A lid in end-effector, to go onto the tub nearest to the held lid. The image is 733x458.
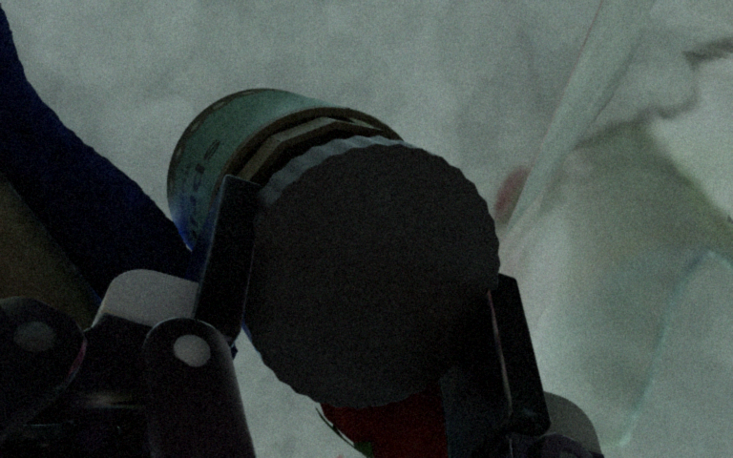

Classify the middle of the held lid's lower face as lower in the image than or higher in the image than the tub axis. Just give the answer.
lower

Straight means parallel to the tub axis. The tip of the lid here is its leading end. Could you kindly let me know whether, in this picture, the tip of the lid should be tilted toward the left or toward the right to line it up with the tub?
The tip should be tilted toward the left.
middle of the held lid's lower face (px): (359, 265)
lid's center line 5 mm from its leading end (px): (368, 273)
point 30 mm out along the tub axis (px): (412, 276)
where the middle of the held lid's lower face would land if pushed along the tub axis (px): (345, 255)
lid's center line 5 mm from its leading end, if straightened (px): (370, 272)
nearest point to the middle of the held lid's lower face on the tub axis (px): (354, 240)
